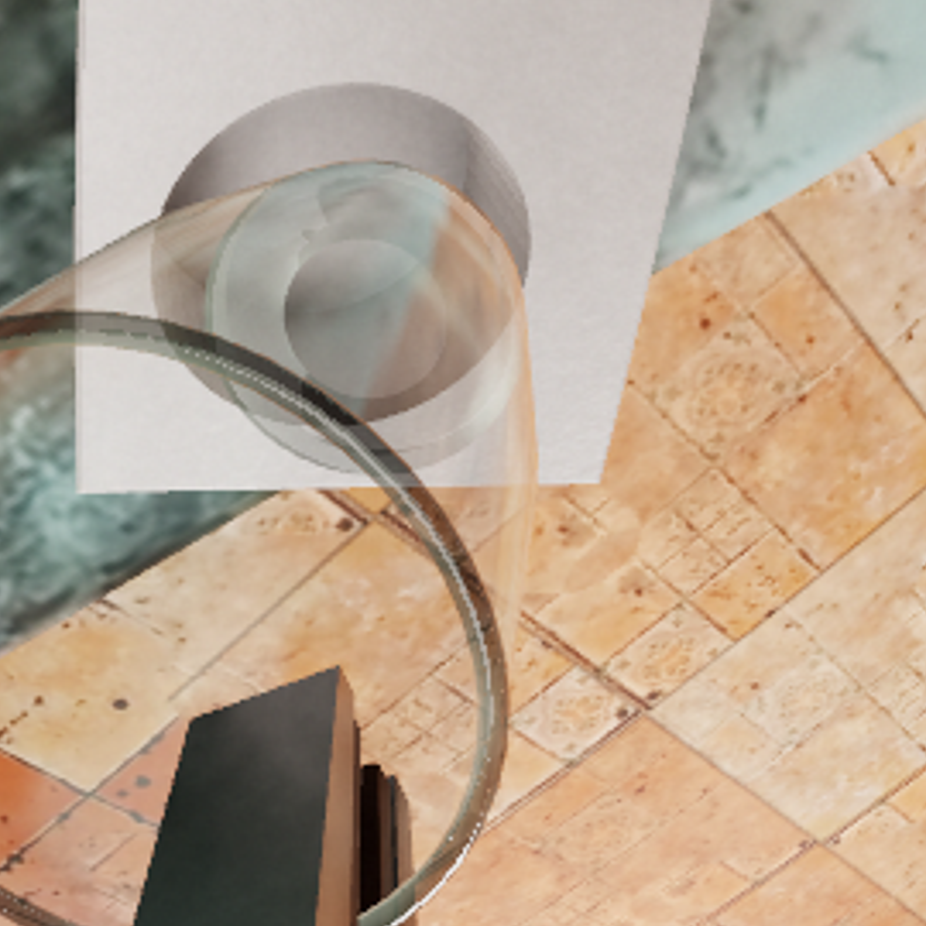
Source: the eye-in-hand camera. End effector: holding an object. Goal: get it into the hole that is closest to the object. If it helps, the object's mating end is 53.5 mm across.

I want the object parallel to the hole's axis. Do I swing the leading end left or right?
left

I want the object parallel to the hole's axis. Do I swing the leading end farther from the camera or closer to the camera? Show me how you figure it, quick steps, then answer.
Leading end at [372, 309]
50 mm back along its center line: [290, 427]
If it were straight, that would be at [452, 511]
The difference has a component of 112.4 px closer to the camera
At about 6.92 px/mm, that's 112.4 / 6.92 = 16.2 mm
Its back end leans asin(16.2 / 50) = 19° that way, so its leading end points farther from the camera
So: closer

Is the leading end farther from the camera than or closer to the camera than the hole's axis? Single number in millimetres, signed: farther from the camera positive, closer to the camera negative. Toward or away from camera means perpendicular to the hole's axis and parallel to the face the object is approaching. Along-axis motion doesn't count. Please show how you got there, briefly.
Leading end at [372, 309], hole at [344, 265]
Gap along the axis ≈ 10.7 mm
Pushed straight in, it lands at [358, 276]
Its miss has a component of 15.2 px farther from the camera
Scale that way ≈ 5.67 px/mm
Offset = 15.2 / 5.67 = 2.7 mm
So: +2.7

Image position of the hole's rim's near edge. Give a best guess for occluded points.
[276, 98]

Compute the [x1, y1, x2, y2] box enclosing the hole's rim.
[150, 82, 529, 427]

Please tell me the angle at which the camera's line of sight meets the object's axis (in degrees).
19

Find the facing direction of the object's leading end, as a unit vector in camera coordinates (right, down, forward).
[0.22, -0.42, 0.88]

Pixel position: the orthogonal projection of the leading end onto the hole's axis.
[357, 298]
